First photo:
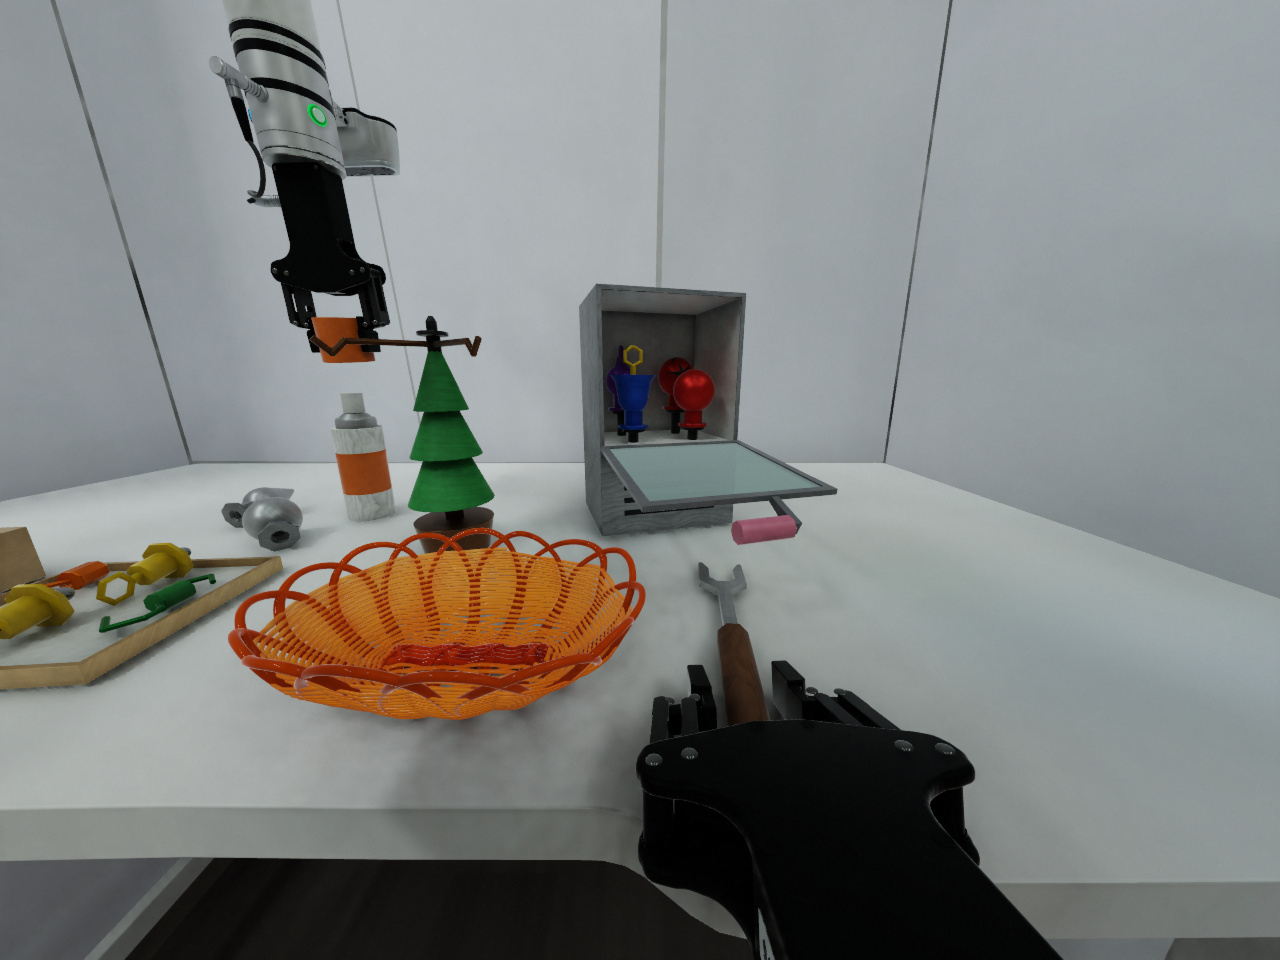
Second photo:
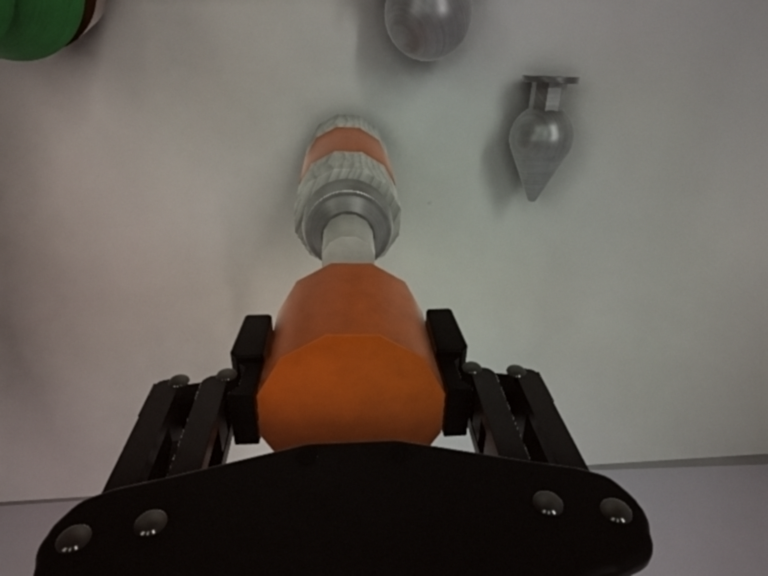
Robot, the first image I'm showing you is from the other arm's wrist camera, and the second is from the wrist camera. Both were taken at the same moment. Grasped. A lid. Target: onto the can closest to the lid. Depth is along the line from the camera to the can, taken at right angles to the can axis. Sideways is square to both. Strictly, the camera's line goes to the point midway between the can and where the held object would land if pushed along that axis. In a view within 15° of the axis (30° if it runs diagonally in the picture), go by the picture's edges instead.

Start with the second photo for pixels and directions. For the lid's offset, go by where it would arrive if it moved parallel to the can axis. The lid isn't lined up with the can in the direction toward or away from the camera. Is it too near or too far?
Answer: Too far
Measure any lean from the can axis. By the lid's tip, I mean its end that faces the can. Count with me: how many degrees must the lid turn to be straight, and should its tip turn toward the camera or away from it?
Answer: 6 degrees, toward the camera.
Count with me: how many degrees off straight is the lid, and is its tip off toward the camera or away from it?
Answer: 6 degrees, away from the camera.
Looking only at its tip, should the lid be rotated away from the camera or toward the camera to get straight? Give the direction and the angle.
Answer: Toward the camera, 6°
